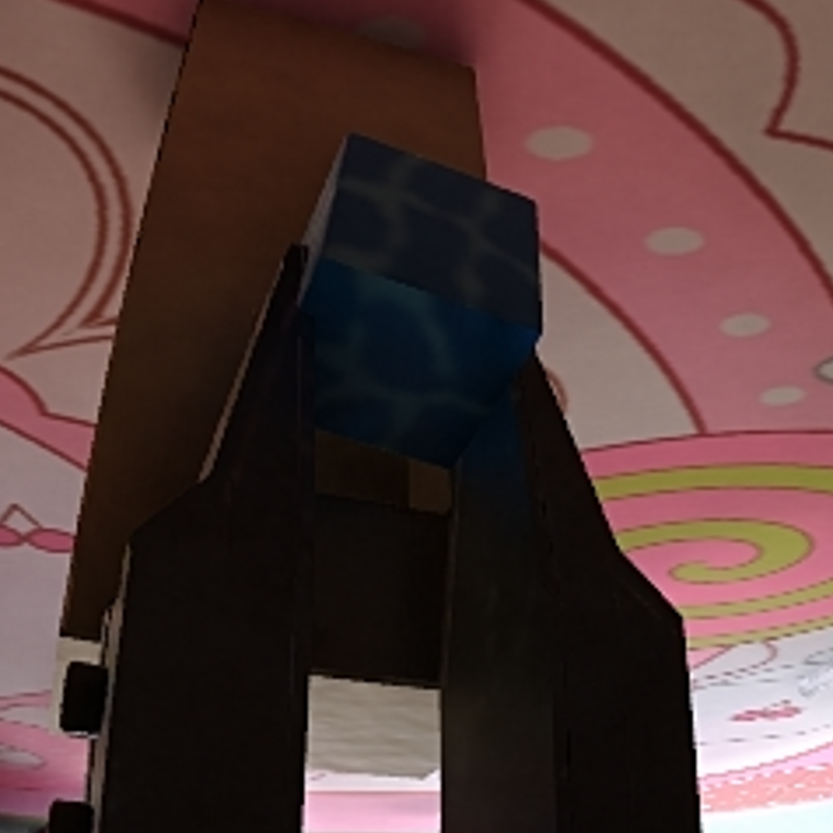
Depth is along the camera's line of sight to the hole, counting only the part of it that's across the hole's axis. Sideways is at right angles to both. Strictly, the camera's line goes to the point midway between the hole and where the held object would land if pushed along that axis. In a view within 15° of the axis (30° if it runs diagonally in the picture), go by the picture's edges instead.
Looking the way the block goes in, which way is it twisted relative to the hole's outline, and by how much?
Clockwise, 7.4°
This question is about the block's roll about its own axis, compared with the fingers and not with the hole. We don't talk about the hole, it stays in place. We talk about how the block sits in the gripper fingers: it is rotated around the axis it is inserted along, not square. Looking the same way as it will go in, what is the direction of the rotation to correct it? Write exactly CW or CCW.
CCW
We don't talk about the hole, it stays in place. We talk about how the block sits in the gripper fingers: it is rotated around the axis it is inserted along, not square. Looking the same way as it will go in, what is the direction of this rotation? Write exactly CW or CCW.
CW
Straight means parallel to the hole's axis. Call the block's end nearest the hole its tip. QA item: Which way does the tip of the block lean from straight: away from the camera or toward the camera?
The tip leans 5.4° toward the camera.
